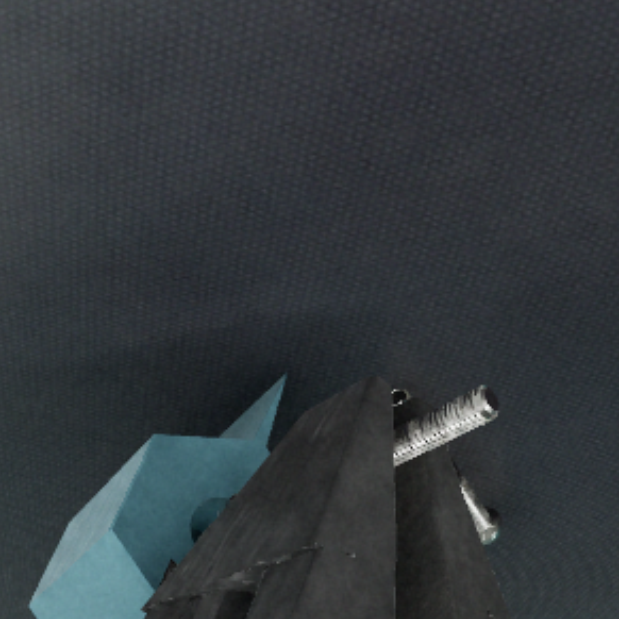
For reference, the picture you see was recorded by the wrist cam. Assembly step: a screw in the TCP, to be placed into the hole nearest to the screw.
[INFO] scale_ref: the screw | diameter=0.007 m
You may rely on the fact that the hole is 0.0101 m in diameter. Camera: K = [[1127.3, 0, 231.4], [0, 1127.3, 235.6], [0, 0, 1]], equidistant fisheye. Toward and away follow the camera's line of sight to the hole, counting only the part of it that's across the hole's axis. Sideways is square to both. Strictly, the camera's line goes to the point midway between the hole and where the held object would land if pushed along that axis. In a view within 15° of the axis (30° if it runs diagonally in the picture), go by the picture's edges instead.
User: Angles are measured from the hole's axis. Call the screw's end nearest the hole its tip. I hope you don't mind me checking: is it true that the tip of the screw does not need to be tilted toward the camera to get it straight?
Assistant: Yes
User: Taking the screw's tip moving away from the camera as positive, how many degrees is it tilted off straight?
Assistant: -12°
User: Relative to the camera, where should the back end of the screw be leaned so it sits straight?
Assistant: Toward the camera
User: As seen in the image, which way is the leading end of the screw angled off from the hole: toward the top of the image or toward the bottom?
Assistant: top
